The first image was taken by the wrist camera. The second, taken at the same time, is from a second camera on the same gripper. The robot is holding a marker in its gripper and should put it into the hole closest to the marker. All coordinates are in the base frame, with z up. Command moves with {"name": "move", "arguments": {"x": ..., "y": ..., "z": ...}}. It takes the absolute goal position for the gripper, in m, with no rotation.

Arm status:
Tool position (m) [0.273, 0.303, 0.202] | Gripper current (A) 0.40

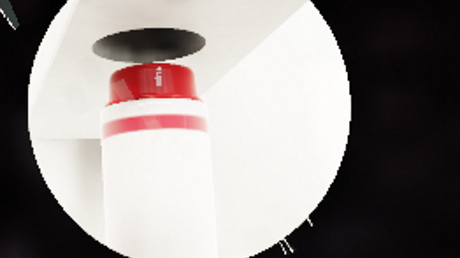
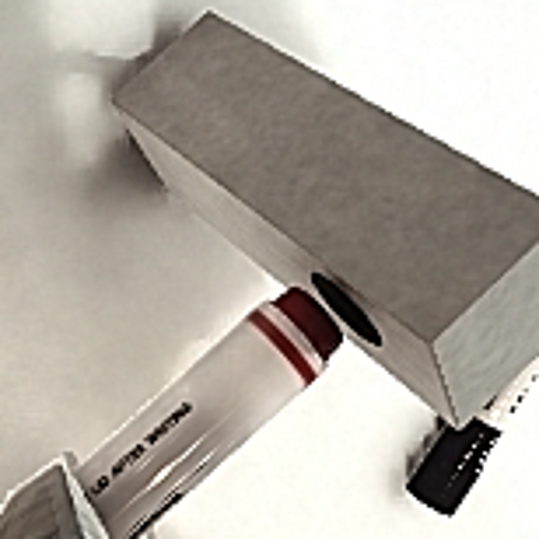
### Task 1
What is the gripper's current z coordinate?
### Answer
0.202

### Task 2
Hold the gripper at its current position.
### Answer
{"name": "move", "arguments": {"x": 0.273, "y": 0.303, "z": 0.202}}

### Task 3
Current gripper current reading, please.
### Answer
0.40 A
